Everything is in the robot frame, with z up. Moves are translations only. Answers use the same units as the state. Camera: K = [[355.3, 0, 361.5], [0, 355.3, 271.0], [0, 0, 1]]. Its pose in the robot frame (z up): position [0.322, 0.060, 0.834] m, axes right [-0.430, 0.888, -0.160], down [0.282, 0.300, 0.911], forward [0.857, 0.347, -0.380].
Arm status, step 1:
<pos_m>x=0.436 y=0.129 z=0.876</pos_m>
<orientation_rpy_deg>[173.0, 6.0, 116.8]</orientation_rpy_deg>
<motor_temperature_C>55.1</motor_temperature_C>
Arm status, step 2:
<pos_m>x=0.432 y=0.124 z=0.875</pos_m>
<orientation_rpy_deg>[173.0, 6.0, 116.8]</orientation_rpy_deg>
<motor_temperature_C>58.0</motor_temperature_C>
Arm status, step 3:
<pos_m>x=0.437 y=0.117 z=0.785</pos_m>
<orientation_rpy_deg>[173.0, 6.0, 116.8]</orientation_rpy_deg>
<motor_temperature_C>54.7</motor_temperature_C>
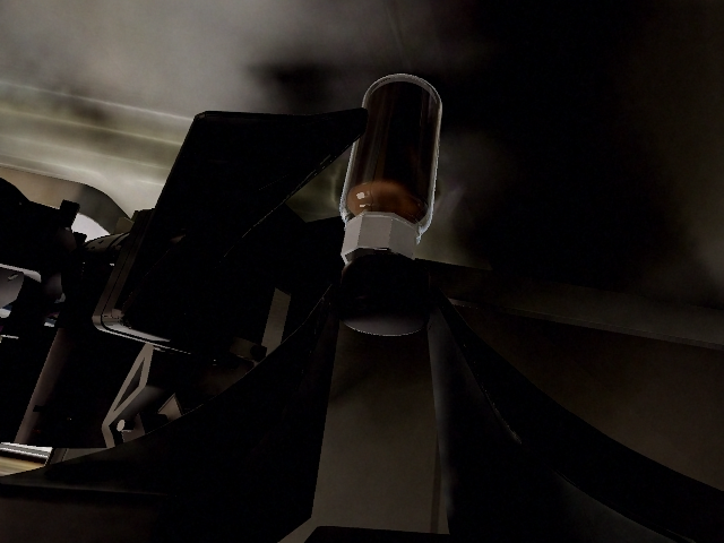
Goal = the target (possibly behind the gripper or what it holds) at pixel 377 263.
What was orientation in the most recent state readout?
[173.0, 6.0, 116.8]

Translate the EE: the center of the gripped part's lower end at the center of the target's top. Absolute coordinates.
x=0.436 y=0.112 z=0.780

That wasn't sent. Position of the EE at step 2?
x=0.432 y=0.124 z=0.875

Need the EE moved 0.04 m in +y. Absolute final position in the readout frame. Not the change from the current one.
x=0.437 y=0.157 z=0.785
